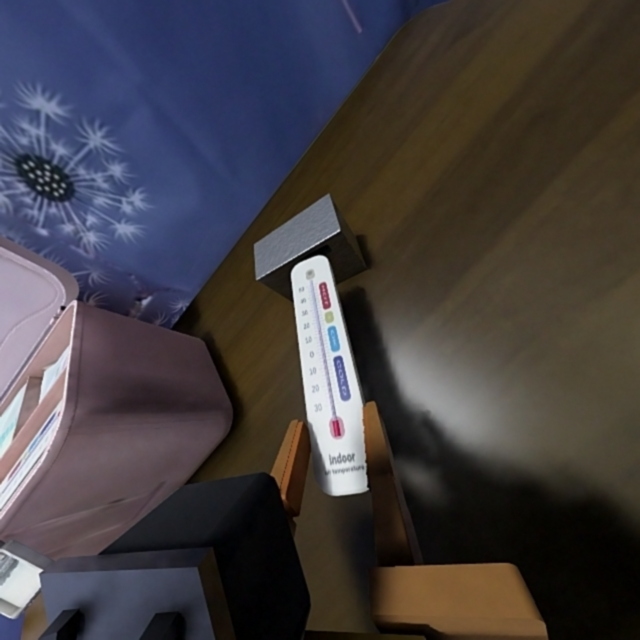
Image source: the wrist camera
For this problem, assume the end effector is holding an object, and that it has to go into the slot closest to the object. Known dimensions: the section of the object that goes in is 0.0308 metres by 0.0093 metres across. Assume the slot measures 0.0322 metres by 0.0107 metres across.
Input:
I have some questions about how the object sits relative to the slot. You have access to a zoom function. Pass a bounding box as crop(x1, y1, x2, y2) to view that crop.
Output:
crop(160, 150, 410, 400)
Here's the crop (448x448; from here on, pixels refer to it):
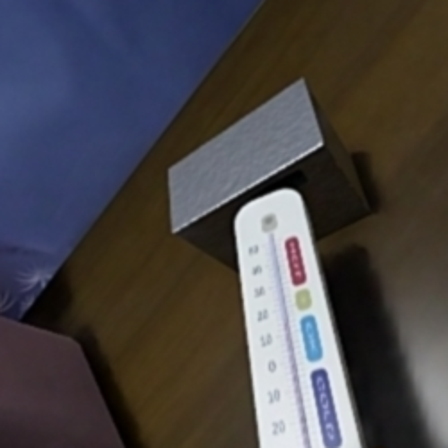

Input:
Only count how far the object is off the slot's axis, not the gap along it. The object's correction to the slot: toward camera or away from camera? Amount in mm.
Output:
Away from camera, 7 mm.

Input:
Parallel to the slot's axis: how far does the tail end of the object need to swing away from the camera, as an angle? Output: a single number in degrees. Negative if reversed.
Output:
4

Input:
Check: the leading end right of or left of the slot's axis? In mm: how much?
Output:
left, 4 mm

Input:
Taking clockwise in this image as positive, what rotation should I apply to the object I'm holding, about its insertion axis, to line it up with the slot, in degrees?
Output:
-10°

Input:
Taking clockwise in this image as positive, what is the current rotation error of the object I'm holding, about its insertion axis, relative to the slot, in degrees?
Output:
+10°

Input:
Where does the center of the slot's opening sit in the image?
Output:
(274, 191)

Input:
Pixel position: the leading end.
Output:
(268, 201)

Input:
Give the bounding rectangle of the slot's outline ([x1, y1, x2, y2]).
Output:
[242, 170, 308, 211]

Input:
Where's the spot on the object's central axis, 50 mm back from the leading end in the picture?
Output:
(285, 298)

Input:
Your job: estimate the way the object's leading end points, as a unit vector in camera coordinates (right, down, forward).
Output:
[-0.15, -0.85, 0.51]

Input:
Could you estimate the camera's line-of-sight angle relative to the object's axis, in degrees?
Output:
45°

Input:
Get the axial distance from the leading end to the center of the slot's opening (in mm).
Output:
11 mm

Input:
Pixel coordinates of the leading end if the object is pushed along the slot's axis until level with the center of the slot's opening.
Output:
(264, 182)
